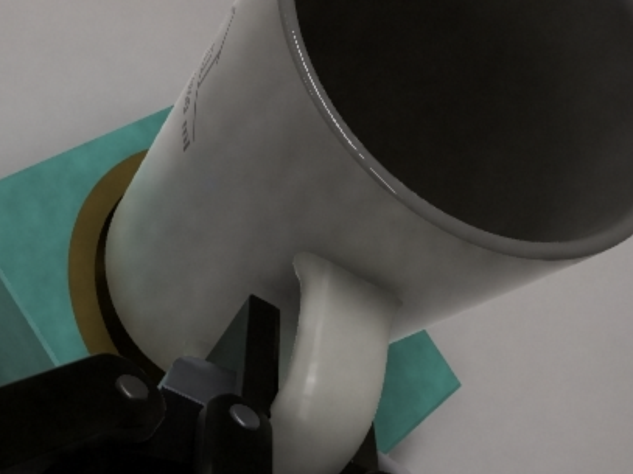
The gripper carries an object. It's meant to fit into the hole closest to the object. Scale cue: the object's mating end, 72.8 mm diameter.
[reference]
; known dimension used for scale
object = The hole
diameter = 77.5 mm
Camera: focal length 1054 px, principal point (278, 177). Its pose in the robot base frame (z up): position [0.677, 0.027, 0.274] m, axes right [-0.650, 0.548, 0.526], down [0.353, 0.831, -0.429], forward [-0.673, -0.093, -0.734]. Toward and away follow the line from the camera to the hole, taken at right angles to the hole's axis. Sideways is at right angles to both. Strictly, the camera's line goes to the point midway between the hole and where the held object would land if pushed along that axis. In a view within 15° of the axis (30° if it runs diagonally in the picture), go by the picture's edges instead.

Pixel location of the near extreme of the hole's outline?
(124, 362)

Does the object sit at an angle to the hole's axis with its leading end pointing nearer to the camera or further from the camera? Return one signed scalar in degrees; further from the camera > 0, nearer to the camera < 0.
8

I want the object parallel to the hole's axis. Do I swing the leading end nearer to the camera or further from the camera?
nearer

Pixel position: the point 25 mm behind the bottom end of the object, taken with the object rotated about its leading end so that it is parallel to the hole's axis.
(275, 235)

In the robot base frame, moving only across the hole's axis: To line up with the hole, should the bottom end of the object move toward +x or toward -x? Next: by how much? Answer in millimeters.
-x, 1.2 mm

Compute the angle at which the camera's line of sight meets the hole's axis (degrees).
37 degrees

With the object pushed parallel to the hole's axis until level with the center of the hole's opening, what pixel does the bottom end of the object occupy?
(213, 281)

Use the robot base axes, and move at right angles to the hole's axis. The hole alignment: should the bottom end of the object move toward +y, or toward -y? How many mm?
+y, 3.4 mm

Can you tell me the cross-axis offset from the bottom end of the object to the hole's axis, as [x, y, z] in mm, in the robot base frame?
[-1.2, 3.4, 0.0]

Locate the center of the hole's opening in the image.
(223, 289)

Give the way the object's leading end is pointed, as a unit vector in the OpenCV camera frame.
[-0.41, 0.40, 0.82]

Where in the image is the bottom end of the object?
(227, 271)

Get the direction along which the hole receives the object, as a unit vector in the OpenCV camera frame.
[-0.53, 0.43, 0.73]

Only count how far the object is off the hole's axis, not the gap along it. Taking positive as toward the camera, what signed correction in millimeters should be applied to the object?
-1.0 mm

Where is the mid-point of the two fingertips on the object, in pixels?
(279, 363)

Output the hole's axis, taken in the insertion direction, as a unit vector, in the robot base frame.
[0.00, 0.00, -1.00]
